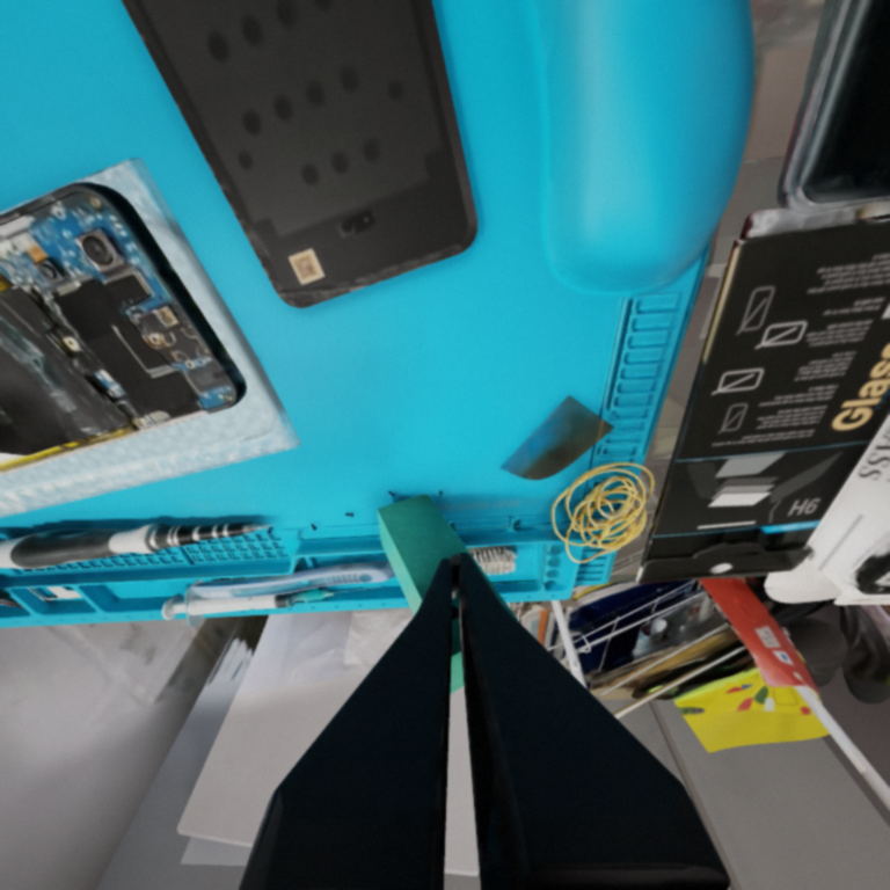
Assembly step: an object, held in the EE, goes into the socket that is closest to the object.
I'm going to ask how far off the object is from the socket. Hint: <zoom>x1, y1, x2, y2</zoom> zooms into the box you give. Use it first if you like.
<zoom>390, 530, 520, 660</zoom>
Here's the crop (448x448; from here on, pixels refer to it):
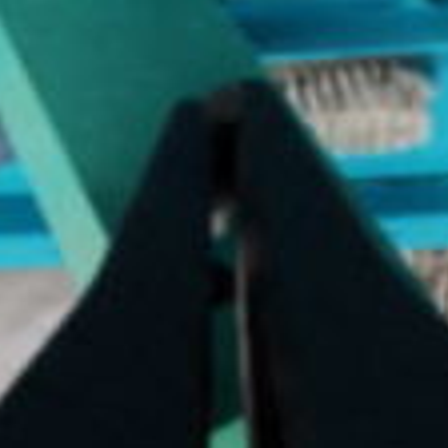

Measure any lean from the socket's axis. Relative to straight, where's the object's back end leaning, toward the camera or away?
It's leaning toward the camera.

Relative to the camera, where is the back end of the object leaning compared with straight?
Toward the camera

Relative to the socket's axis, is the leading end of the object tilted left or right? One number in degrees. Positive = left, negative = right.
1

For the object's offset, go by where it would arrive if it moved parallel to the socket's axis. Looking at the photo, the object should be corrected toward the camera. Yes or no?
Yes

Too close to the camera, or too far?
Too far.

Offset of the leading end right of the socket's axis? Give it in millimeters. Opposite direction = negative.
0

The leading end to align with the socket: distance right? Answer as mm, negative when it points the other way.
0

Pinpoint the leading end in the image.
(218, 233)

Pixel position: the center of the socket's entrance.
(214, 284)

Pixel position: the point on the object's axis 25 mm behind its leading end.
(225, 115)

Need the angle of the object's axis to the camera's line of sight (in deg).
23°

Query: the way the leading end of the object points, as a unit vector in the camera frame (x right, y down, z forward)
[-0.01, 0.74, 0.67]

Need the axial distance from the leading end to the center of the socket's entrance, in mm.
5 mm

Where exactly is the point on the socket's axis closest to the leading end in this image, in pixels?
(215, 255)

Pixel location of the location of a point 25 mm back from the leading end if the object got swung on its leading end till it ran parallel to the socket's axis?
(223, 74)

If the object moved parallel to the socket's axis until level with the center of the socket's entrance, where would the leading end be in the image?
(217, 261)
